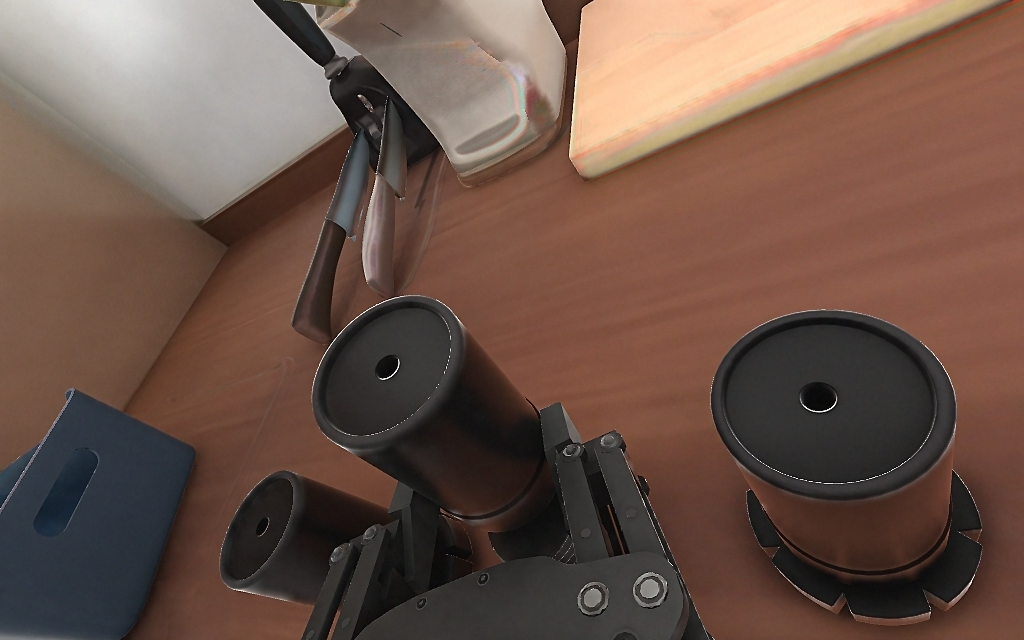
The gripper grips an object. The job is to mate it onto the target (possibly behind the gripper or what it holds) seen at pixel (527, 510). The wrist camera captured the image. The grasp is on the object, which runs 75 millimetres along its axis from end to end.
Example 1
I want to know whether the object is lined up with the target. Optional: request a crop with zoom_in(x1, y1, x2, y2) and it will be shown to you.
zoom_in(230, 250, 600, 620)
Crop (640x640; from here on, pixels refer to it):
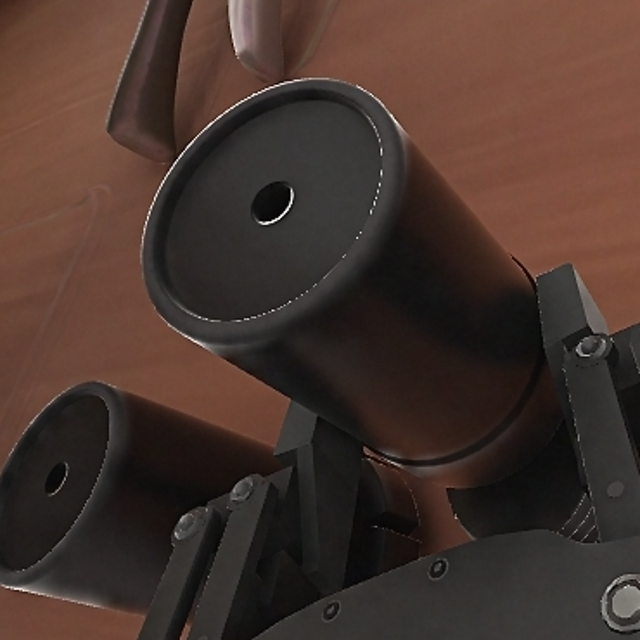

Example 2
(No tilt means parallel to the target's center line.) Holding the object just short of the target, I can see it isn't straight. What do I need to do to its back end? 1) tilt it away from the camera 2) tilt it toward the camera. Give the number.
1

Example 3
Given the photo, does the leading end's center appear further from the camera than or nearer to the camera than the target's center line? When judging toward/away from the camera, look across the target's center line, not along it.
further

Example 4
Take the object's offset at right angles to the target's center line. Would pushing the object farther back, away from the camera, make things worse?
Yes

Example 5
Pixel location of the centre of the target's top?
[514, 451]

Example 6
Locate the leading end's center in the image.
[472, 374]

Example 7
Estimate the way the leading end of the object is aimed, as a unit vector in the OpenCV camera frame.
[0.36, 0.55, 0.75]

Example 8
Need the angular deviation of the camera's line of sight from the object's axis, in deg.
28.8

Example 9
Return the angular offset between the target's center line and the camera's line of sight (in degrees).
35.4

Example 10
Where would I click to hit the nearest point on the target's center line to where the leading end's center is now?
[485, 435]

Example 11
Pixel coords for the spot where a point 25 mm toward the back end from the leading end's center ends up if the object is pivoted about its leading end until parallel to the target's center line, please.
[396, 327]

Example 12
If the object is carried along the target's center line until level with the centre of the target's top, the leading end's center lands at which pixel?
[500, 391]
